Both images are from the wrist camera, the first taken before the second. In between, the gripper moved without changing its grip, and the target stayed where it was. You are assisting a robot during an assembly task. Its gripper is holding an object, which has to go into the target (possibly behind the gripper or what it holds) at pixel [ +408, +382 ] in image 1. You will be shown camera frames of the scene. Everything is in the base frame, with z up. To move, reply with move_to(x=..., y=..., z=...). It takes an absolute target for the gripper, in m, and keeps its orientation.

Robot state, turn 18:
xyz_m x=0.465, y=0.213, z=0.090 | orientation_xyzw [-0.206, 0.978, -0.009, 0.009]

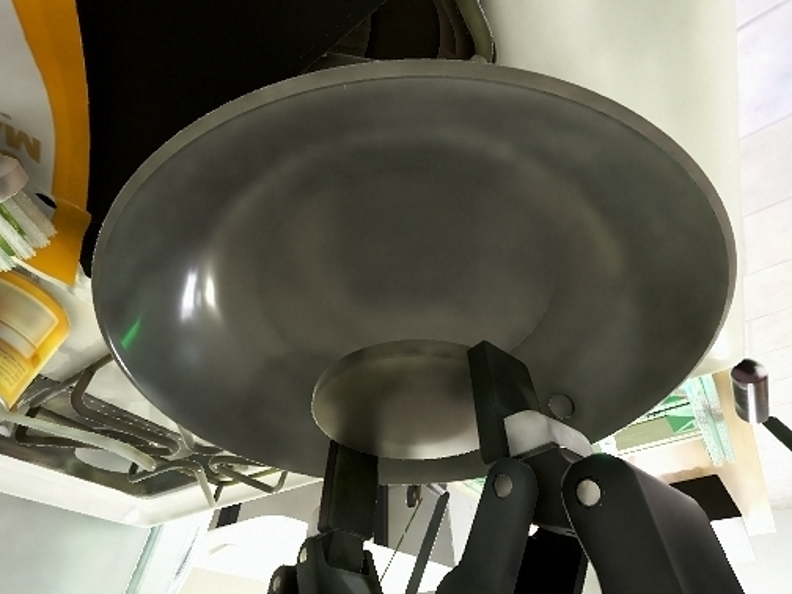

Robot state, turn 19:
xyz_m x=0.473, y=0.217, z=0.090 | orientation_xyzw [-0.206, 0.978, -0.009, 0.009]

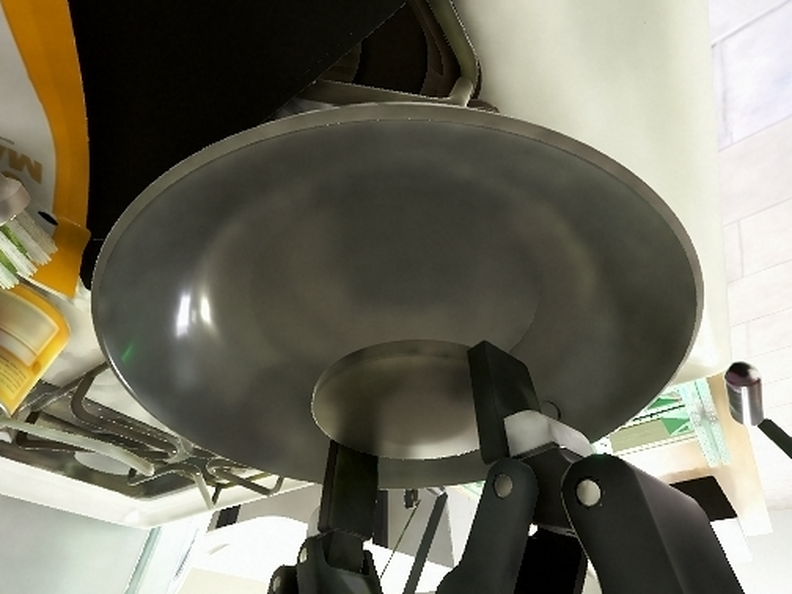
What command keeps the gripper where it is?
move_to(x=0.473, y=0.217, z=0.090)

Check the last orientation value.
[-0.206, 0.978, -0.009, 0.009]
